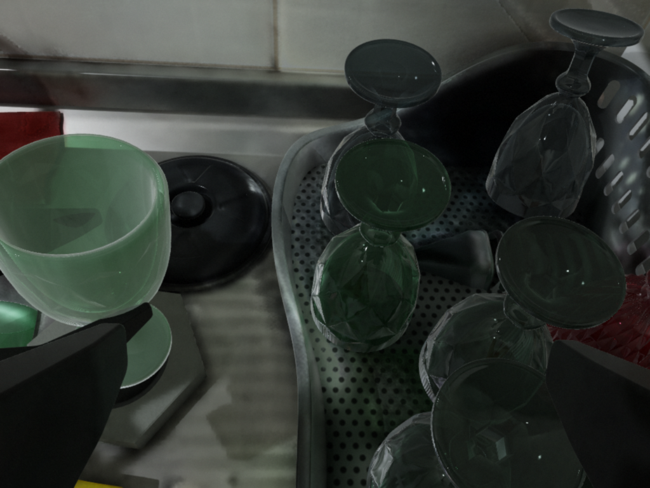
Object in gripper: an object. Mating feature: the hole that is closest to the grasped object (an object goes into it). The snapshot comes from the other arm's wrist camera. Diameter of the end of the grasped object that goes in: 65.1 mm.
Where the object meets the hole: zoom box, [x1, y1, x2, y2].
[0, 130, 350, 480]
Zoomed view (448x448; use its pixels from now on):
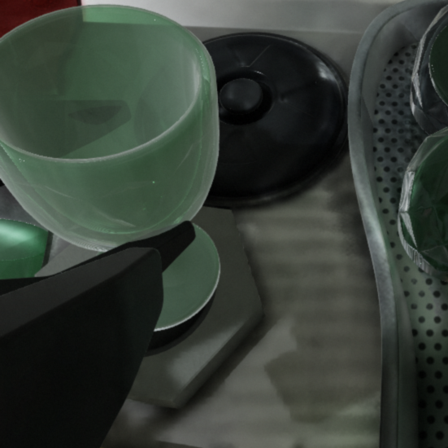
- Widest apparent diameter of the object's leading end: 132 px
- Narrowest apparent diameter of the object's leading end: 106 px
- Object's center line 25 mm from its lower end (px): (150, 250)

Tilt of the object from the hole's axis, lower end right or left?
Left

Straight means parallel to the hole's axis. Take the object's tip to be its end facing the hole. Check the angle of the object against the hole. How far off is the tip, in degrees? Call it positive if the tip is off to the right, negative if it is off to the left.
-5.3°
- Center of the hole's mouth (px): (147, 289)
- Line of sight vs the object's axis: 29.0 degrees
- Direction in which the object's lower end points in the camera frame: [-0.15, 0.61, 0.78]
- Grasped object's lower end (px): (157, 273)
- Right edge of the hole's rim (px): (210, 291)
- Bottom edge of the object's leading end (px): (142, 331)

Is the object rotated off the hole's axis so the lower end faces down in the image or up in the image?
Down

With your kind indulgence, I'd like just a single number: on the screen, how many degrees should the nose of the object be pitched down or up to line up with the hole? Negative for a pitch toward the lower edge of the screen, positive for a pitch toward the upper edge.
+4.5°
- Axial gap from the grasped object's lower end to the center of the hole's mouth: 13.7 mm

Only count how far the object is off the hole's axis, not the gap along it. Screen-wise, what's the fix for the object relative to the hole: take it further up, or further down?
Take it further down on the screen.
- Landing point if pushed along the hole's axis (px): (163, 283)
